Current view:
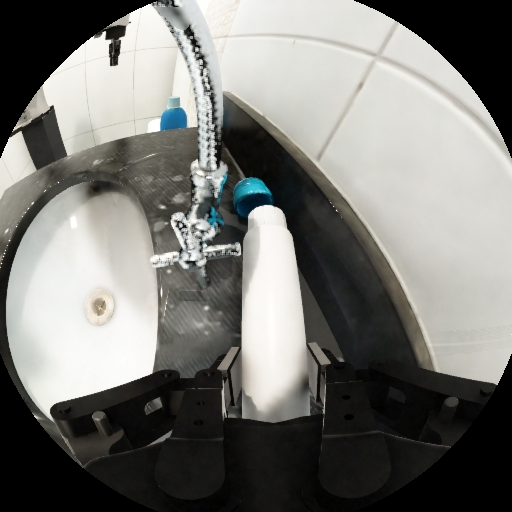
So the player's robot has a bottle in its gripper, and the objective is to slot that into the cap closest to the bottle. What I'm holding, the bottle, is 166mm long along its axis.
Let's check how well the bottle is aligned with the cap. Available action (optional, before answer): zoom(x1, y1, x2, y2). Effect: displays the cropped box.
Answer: zoom(190, 140, 420, 370)
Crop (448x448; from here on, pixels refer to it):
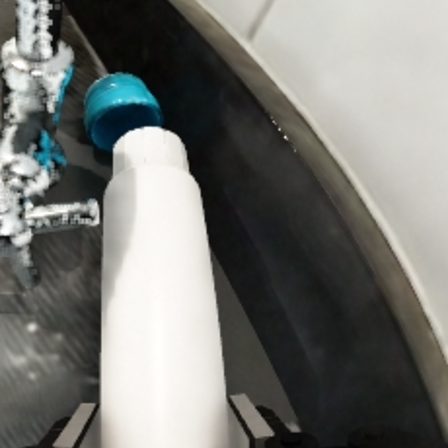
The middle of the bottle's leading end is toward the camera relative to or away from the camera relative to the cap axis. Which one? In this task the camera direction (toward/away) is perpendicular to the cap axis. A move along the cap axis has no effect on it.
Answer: toward
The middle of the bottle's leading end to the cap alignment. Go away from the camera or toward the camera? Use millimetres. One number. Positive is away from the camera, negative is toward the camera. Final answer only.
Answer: 2.9
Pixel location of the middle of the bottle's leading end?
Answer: (148, 153)
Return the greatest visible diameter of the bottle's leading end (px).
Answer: 72 px
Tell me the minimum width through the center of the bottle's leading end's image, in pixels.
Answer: 50 px
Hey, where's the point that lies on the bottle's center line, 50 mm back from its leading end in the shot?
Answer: (155, 248)
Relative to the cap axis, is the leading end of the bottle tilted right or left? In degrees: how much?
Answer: right, 11 degrees
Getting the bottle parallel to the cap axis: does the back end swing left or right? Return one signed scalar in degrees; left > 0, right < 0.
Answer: -11
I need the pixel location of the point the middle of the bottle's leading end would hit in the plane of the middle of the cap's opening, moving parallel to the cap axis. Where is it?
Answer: (137, 121)
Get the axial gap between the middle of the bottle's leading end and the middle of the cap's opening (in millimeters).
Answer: 21.0 mm
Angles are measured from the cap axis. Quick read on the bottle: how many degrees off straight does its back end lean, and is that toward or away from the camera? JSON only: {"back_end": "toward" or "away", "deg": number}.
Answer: {"back_end": "toward", "deg": 9}
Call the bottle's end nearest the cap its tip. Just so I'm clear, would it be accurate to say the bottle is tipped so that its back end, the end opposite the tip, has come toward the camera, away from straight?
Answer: Yes
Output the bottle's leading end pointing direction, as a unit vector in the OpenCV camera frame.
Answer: [-0.02, -0.84, 0.55]
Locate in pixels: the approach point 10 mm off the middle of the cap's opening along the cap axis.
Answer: (131, 143)
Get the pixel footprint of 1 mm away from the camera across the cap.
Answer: 1.3
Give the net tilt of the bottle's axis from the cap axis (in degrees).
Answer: 14 degrees
